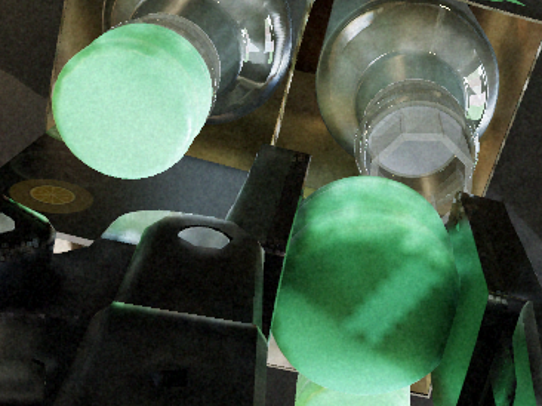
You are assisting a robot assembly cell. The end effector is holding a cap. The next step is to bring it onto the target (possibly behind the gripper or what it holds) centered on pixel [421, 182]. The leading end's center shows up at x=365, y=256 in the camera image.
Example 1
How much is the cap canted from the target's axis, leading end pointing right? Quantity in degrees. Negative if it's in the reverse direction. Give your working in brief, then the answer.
Leading end at x=365, y=256
10 mm back along its center line: x=365, y=285
If it were straight, that would be at x=364, y=289
The difference has a component of 1.1 px right
At about 7.33 px/mm, that's 1.1 / 7.33 = 0.2 mm
Its back end leans asin(0.2 / 10) = 1° that way, so its leading end points left
=> -1

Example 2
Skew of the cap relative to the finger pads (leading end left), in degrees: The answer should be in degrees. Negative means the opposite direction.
+1

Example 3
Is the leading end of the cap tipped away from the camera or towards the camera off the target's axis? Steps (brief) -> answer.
If it were straight, the cap would be seen about 27° from end-on
It's seen about 23° from end-on
Its back end leans 27 - 23 = 4° towards the camera, so its leading end points away from the camera
=> Away

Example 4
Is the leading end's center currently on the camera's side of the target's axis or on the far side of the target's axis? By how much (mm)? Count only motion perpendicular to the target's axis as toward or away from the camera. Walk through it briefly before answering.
Leading end at x=365, y=256, target at x=421, y=182
Gap along the axis ≈ 34.2 mm
Pushed straight on, it lands at x=366, y=172
Its miss has a component of 13.5 px towards the camera
Scale that way ≈ 4.98 px/mm
Offset = 13.5 / 4.98 = 2.7 mm
=> Camera's side, 2.7 mm

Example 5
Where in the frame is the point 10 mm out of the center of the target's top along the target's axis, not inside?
x=424, y=203

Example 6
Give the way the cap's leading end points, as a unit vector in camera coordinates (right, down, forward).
[-0.02, -0.33, 0.94]

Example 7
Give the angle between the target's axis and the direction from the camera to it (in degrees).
22°

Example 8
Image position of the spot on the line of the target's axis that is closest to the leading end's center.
x=433, y=268
